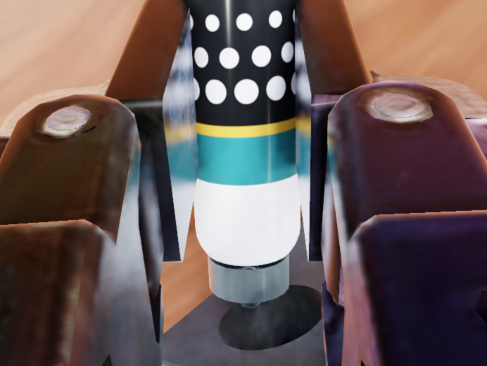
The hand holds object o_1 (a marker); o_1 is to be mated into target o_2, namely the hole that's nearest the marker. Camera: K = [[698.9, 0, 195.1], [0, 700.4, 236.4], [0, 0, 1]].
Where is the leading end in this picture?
[250, 307]
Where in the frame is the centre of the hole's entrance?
[271, 315]
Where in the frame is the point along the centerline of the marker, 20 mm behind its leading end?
[246, 193]
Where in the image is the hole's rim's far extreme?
[261, 290]
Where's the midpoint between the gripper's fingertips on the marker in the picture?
[243, 52]
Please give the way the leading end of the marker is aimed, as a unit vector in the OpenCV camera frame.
[0.06, 0.92, 0.39]
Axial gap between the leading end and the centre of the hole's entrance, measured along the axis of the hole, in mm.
1.4 mm
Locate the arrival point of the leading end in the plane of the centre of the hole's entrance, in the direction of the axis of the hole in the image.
[252, 313]
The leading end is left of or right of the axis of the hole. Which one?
left
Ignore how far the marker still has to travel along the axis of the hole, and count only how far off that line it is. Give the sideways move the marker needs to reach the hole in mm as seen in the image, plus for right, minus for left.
+2.8 mm
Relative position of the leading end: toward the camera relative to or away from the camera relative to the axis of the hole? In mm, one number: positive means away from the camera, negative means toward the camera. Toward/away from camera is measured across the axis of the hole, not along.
2.5
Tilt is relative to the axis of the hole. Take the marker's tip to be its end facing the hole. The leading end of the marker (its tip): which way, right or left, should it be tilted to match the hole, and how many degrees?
Right, 15°
